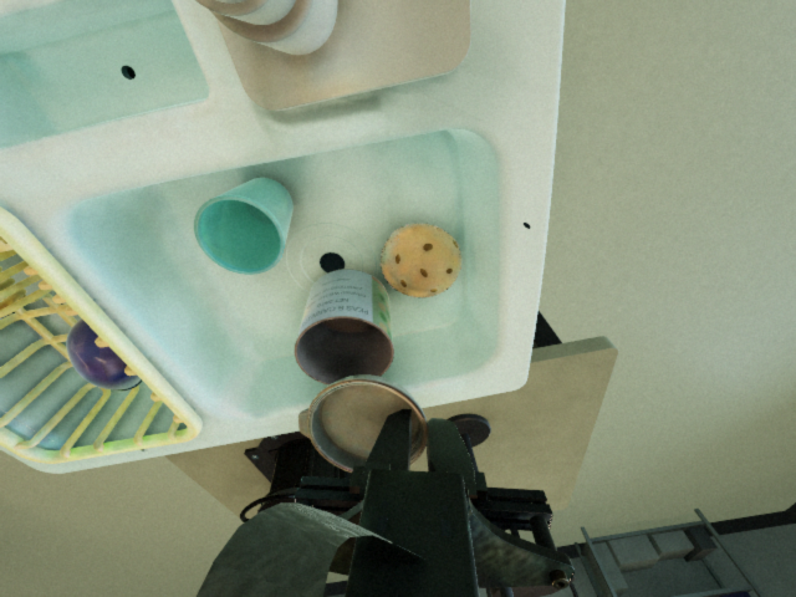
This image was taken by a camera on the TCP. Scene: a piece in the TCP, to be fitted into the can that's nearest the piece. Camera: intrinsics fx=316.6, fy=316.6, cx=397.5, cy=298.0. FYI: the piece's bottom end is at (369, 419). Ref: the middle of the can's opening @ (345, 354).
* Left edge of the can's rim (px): (296, 354)
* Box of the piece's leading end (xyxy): [317, 374, 422, 458]
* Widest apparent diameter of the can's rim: 94 px
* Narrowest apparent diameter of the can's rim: 66 px
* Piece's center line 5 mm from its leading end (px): (367, 425)
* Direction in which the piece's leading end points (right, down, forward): [0.08, -0.36, 0.93]
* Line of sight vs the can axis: 45°
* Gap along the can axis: 0.0409 m
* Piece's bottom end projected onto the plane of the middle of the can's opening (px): (368, 363)
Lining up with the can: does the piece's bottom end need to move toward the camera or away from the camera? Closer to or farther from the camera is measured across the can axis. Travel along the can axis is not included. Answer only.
Toward
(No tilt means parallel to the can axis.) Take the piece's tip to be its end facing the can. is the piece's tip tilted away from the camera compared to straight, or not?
yes
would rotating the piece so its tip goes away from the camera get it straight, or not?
no
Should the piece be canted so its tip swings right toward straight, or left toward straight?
Left
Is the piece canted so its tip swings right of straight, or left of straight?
Right
